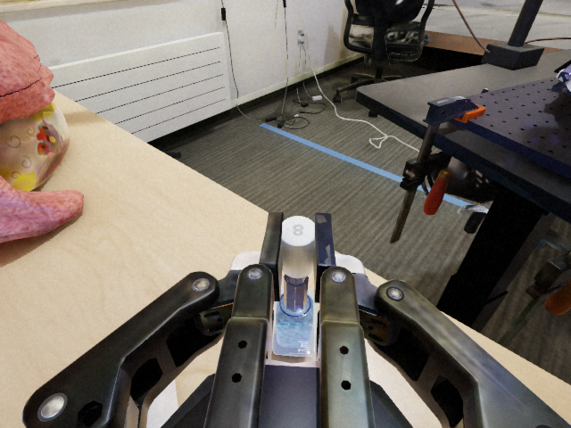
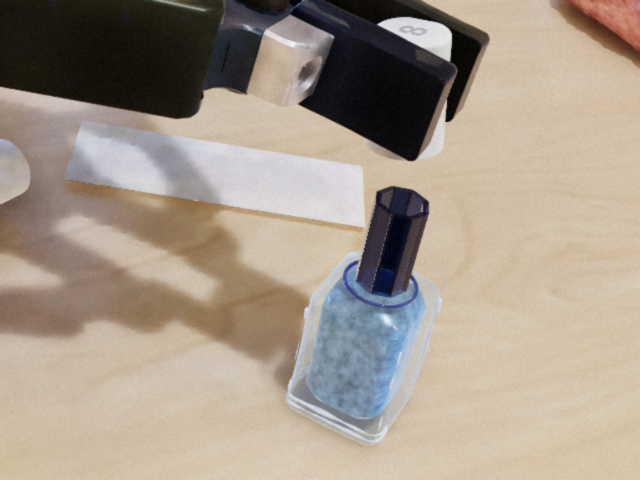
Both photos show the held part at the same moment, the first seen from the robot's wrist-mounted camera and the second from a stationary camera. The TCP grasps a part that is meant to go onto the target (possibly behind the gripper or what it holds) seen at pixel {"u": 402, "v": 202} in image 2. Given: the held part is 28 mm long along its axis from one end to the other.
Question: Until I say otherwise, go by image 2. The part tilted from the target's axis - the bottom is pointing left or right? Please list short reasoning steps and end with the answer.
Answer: Bottom at (404, 143)
20 mm back along its center line: (410, 62)
If it were straight, that would be at (424, 67)
The difference has a component of 14.3 px left
At about 4.54 px/mm, that's 14.3 / 4.54 = 3.1 mm
Its back end leans asin(3.1 / 20) = 9° that way, so its bottom points right
Final answer: right

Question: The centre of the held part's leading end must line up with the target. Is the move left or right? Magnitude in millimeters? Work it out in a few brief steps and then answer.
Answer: Bottom at (404, 143), target at (402, 202)
Gap along the axis ≈ 15.3 mm
Pushed straight on, it lands at (389, 198)
Its miss has a component of 13.8 px left
Scale that way ≈ 4.24 px/mm
Offset = 13.8 / 4.24 = 3.3 mm
Final answer: right, 3.3 mm

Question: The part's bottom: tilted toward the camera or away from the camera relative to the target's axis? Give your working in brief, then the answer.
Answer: If it were straight, the part would be seen about 60° from end-on
It's seen about 63° from end-on
Its back end leans 63 - 60 = 3° away from the camera, so its bottom points toward the camera
Final answer: toward
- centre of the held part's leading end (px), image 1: (297, 262)
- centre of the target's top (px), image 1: (296, 276)
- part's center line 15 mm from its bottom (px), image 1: (297, 246)
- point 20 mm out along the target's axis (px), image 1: (297, 251)
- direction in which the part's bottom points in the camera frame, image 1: [0.02, 0.64, 0.77]
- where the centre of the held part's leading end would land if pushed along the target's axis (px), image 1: (296, 281)

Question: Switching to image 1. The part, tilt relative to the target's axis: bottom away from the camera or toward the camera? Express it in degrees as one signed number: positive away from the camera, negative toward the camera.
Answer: +10

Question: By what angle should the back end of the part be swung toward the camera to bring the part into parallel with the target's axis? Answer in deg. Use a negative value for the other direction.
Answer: -10
